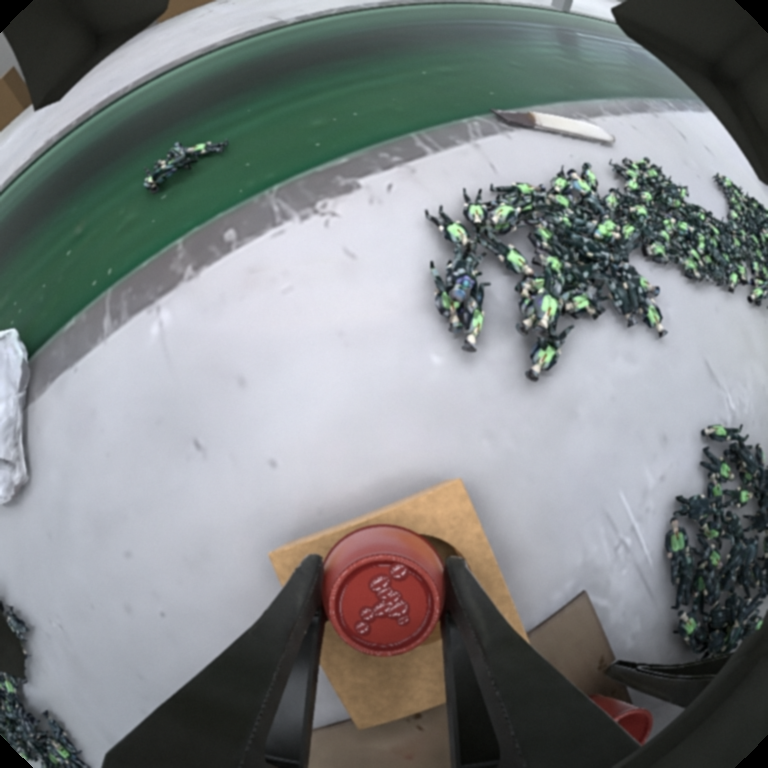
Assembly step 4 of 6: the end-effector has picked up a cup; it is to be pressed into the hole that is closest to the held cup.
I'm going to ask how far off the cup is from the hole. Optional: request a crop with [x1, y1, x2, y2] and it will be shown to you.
[220, 440, 540, 760]
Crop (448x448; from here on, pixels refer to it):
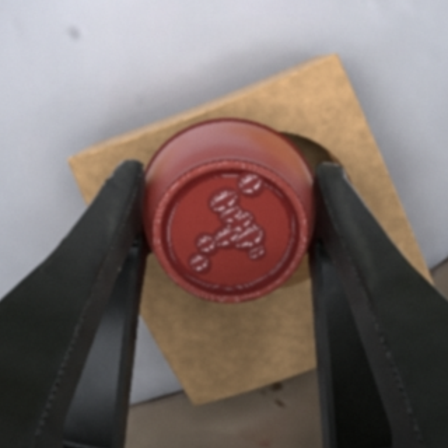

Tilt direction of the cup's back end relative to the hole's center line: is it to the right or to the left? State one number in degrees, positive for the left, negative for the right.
-1

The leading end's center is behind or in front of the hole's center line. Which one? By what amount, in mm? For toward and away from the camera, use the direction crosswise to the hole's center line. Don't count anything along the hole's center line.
In front, 6 mm

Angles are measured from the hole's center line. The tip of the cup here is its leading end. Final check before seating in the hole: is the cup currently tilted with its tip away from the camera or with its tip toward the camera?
It is tilted with its tip 6° away from the camera.

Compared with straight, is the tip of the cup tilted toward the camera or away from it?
The tip is tilted 6° away from the camera.

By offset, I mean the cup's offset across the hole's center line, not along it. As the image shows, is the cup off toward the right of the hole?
No

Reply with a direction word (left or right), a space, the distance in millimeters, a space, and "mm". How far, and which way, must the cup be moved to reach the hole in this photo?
right 9 mm
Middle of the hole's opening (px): (270, 214)
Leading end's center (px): (228, 203)
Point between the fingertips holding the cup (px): (229, 183)
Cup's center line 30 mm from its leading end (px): (230, 232)
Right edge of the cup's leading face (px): (315, 185)
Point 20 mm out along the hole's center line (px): (279, 243)
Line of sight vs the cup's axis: 9 degrees
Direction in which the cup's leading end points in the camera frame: [-0.01, 0.39, 0.92]
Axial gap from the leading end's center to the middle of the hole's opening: 5 mm
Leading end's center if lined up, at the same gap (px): (272, 221)
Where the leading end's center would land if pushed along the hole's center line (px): (228, 196)
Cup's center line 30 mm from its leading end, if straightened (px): (230, 251)
